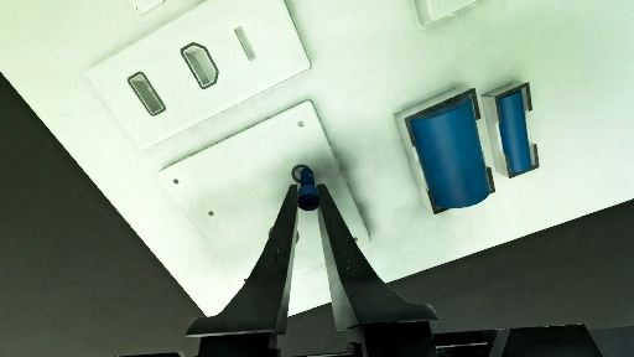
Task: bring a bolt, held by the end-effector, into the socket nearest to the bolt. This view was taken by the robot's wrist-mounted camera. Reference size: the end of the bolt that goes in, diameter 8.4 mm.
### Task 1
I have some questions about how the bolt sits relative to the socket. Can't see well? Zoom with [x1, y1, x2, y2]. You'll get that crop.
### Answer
[230, 100, 360, 230]
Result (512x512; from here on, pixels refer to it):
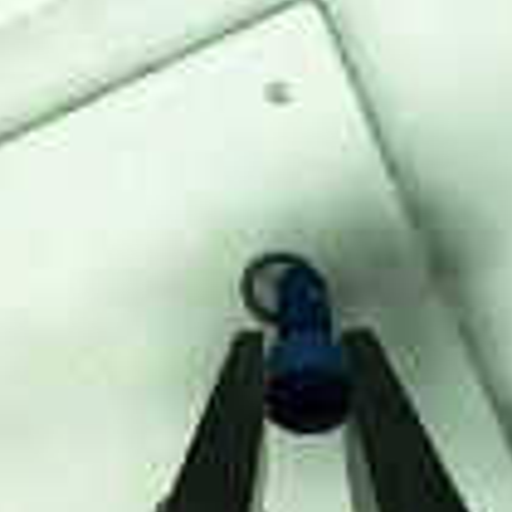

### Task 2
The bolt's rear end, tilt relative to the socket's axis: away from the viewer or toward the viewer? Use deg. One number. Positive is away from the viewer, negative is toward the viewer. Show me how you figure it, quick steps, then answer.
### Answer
If it were straight, the bolt would be seen about 20° from end-on
It's seen about 33° from end-on
Its rear end leans 33 - 20 = 13° away from the viewer, so its leading end points toward the viewer
Answer: 13

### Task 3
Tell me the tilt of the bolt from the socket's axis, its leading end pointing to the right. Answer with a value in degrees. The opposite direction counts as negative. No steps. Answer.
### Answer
-5

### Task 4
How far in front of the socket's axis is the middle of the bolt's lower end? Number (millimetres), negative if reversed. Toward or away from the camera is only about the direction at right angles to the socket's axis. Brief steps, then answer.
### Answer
Leading end at [300, 286], socket at [280, 289]
Gap along the axis ≈ 2.0 mm
Pushed straight in, it lands at [301, 282]
Its miss has a component of 9.6 px toward the viewer
Scale that way ≈ 5.74 px/mm
Offset = 9.6 / 5.74 = 1.7 mm
Answer: 1.7

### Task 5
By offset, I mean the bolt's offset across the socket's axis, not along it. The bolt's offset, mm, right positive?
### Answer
3.2 mm

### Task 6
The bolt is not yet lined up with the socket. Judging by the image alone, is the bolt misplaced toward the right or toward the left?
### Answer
Toward the right

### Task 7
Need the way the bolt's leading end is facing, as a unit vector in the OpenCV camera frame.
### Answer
[-0.07, -0.56, 0.82]

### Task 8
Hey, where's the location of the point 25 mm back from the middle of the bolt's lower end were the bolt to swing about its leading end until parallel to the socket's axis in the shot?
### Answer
[294, 347]
